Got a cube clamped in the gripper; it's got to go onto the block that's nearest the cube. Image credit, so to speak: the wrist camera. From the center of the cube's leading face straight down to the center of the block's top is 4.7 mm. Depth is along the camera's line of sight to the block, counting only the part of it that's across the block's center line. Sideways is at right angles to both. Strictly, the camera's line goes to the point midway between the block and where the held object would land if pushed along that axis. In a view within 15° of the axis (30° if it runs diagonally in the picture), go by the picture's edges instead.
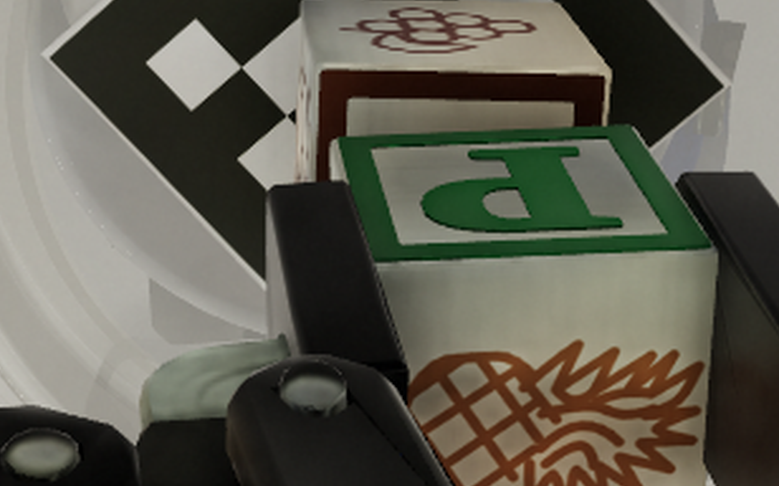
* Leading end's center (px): (480, 267)
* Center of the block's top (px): (455, 207)
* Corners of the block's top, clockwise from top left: (312, 61), (615, 68), (591, 348), (301, 341)
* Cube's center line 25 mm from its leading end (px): (528, 390)
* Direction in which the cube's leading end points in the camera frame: [-0.02, -0.34, 0.94]
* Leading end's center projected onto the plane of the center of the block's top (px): (473, 250)
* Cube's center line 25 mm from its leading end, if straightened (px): (519, 373)

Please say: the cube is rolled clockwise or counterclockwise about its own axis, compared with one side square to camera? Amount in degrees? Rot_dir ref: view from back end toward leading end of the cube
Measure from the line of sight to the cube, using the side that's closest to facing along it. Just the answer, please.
Clockwise, 20.2 degrees

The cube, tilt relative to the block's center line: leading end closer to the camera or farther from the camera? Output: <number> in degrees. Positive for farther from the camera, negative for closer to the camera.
-4.2

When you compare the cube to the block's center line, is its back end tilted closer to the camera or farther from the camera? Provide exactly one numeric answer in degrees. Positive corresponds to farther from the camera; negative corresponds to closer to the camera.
+4.2

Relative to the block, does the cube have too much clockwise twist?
No.

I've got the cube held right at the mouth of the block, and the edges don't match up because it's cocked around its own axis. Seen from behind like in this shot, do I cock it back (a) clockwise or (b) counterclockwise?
a

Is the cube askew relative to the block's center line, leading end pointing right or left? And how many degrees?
Left, 0.5 degrees

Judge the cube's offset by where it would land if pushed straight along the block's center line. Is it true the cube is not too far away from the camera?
No

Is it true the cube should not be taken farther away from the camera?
Yes
